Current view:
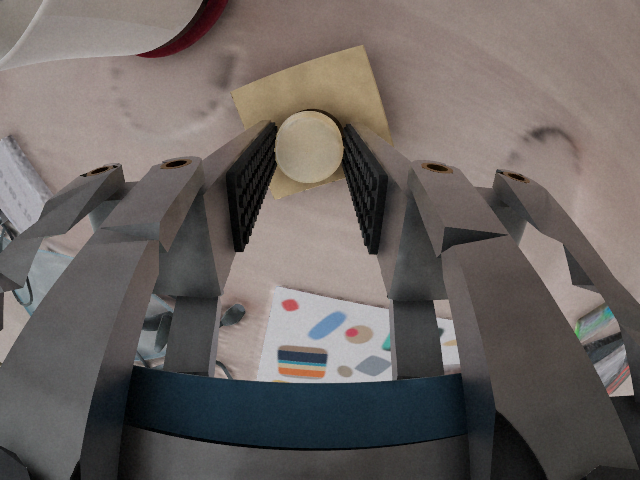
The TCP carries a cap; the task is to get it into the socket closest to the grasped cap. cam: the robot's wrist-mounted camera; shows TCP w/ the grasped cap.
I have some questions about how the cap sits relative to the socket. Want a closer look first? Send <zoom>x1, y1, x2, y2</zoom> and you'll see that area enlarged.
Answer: <zoom>230, 60, 370, 200</zoom>
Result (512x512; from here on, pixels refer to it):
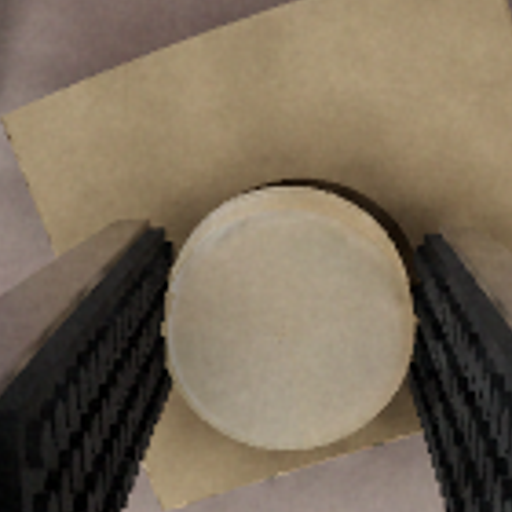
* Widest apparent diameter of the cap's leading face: 238 px
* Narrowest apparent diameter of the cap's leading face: 226 px
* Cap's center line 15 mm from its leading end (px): [287, 331]
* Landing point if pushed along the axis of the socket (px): [289, 299]
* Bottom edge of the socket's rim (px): [302, 411]
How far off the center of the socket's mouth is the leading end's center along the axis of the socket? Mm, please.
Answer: Hard to tell from nearly end-on: probably 0 to 5 mm. A look from the side would settle it.
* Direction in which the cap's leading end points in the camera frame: [-0.02, -0.53, 0.85]
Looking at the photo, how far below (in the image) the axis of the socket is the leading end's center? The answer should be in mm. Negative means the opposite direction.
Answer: 0
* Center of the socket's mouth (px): [301, 297]
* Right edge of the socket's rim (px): [423, 299]
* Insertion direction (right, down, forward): [0.04, -0.50, 0.87]
